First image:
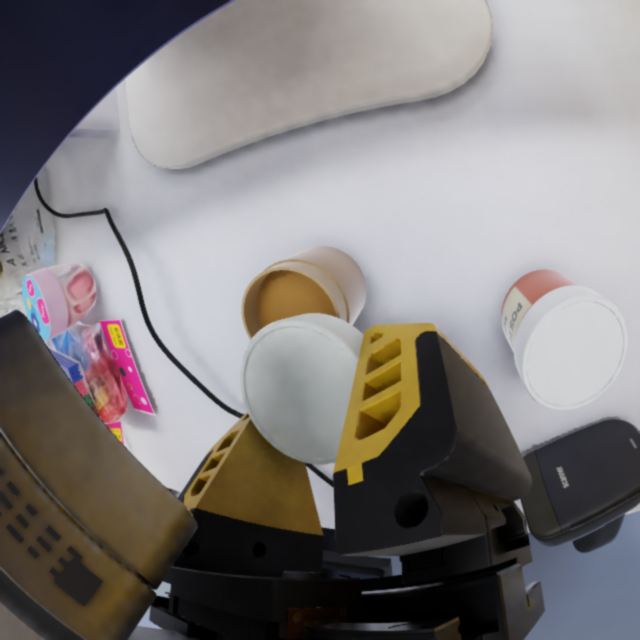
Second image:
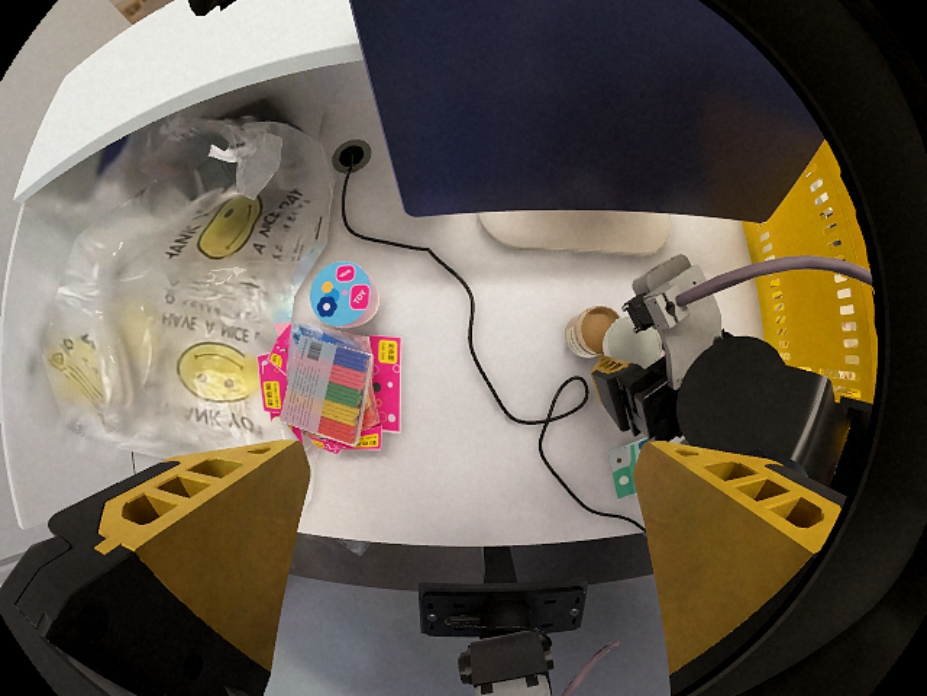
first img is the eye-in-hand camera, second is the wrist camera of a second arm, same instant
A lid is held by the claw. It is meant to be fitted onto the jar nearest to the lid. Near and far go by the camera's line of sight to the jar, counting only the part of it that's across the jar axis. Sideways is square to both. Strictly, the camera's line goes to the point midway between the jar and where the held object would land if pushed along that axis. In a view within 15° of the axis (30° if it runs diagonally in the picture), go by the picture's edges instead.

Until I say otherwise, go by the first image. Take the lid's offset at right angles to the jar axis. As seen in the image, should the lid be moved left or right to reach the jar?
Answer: Left
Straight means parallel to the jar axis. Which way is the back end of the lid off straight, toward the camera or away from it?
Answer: Toward the camera, by 3°.
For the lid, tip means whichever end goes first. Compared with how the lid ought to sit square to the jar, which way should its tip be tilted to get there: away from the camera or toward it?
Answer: Toward it
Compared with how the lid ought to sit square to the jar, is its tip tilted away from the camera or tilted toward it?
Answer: Away from the camera
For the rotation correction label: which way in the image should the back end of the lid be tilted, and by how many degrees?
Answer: Right, 14°
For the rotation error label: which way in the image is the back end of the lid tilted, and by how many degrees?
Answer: Left, 14°
